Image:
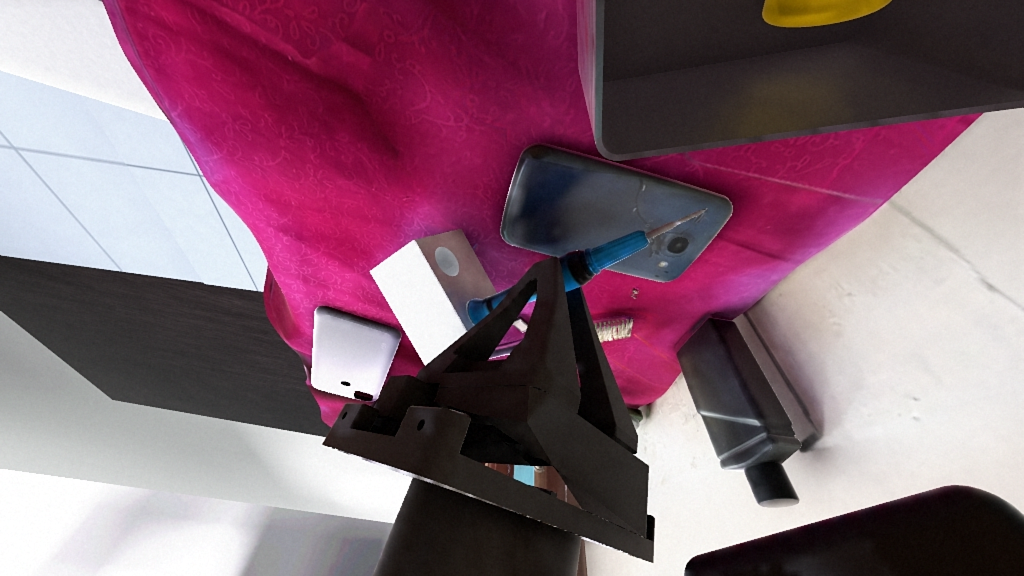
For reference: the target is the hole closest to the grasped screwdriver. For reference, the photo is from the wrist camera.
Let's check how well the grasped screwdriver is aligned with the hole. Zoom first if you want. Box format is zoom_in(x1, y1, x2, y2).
zoom_in(410, 260, 510, 360)
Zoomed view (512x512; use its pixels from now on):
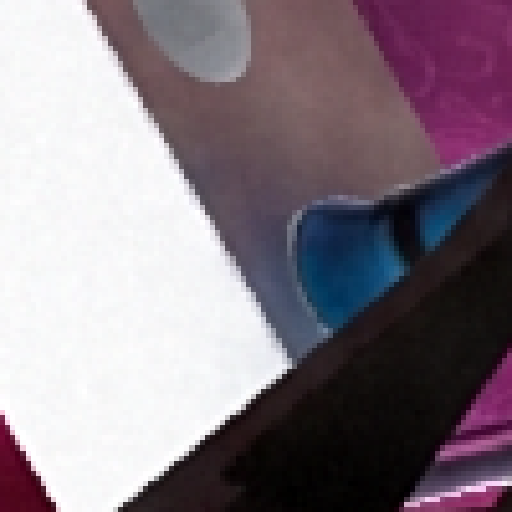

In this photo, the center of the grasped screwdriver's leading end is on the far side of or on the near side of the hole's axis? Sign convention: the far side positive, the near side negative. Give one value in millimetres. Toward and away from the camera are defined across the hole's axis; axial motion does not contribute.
-1.7

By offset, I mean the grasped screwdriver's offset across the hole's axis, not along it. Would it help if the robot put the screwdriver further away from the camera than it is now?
Yes
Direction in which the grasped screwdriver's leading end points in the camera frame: [-0.79, 0.37, 0.49]
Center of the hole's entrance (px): (344, 275)

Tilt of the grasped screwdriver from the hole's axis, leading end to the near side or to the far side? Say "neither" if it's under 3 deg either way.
neither
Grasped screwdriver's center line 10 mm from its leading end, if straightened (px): (414, 242)
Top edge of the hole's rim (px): (308, 202)
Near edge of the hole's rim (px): (299, 297)
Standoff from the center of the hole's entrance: 1.4 mm
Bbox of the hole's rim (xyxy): [286, 200, 398, 353]
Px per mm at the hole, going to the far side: 5.2
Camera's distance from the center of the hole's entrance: 18.9 cm
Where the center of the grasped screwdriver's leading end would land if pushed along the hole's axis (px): (336, 280)
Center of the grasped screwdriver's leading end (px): (345, 275)
